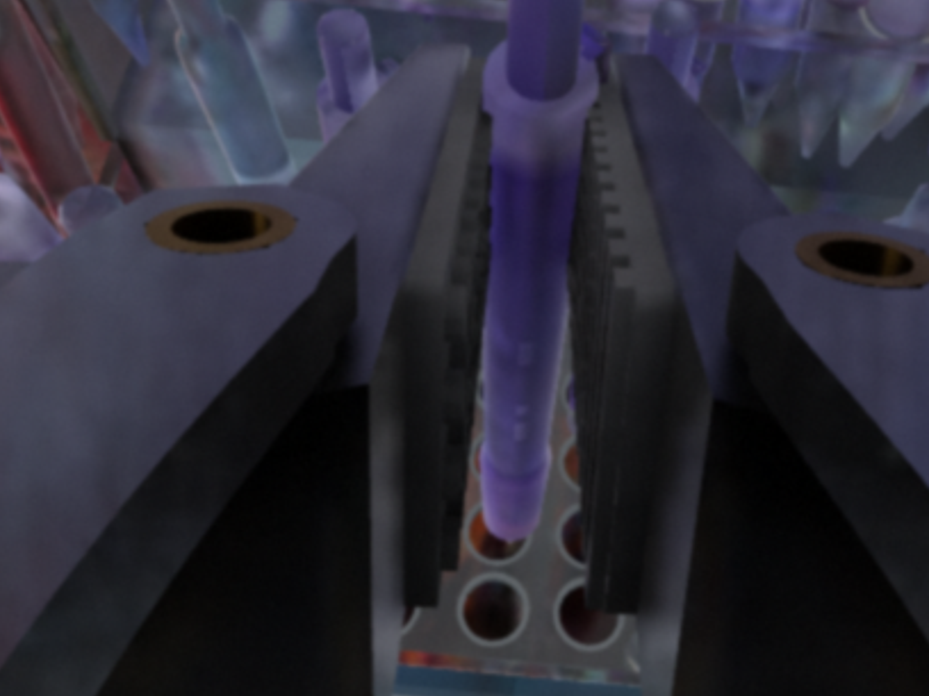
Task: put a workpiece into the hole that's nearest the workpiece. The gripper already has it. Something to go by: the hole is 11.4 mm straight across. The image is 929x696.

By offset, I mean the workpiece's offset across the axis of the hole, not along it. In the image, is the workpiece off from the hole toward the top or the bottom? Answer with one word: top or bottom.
bottom
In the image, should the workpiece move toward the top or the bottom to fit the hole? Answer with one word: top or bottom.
top
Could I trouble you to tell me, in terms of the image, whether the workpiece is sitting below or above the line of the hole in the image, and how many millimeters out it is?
Below, 2.5 mm
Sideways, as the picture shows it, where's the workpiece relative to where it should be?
Too far right
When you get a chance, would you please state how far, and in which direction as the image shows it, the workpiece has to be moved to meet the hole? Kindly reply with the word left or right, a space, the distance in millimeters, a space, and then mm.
left 2.3 mm
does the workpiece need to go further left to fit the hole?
yes
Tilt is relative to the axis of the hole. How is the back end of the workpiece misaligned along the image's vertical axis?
Tilted up
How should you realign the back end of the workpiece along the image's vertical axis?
Tilt it down
